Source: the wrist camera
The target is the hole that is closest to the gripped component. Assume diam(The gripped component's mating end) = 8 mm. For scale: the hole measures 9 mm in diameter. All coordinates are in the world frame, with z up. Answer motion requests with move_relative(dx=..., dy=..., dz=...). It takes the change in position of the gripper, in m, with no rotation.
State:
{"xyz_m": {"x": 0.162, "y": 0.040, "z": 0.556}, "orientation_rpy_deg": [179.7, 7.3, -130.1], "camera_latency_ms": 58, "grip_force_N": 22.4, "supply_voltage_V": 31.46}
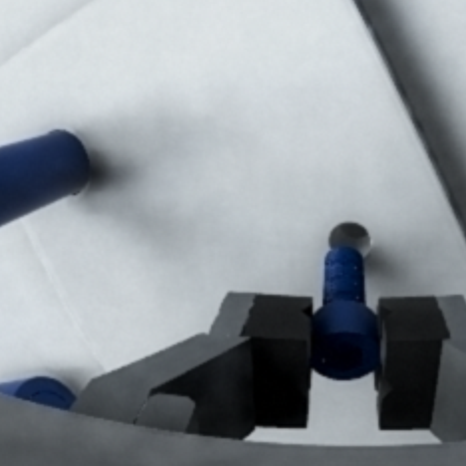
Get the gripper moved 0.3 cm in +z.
move_relative(dx=0.000, dy=0.000, dz=0.003)
